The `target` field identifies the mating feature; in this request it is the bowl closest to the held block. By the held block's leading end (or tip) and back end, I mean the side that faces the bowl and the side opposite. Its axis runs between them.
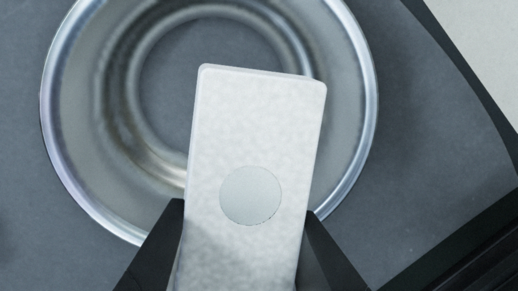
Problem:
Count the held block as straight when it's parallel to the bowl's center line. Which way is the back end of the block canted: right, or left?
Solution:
It's canted right.
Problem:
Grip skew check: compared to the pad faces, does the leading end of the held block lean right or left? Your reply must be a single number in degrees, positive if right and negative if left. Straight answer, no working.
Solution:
0
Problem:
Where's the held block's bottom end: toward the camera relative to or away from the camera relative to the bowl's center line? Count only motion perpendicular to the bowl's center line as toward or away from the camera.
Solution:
away
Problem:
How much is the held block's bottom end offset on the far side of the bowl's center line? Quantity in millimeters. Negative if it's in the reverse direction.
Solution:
10.7
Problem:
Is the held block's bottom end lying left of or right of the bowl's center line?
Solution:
right
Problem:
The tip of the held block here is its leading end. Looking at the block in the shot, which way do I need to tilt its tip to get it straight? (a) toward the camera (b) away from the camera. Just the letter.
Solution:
a
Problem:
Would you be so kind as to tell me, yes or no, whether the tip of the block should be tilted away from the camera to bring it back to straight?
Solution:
No
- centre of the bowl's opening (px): (216, 119)
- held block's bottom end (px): (241, 175)
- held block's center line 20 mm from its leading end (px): (248, 195)
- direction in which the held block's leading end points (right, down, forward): [-0.14, -0.22, 0.97]
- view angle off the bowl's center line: 16°
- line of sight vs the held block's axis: 17°
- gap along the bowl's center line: 34.0 mm
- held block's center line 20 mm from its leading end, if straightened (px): (246, 201)
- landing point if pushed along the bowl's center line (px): (235, 143)
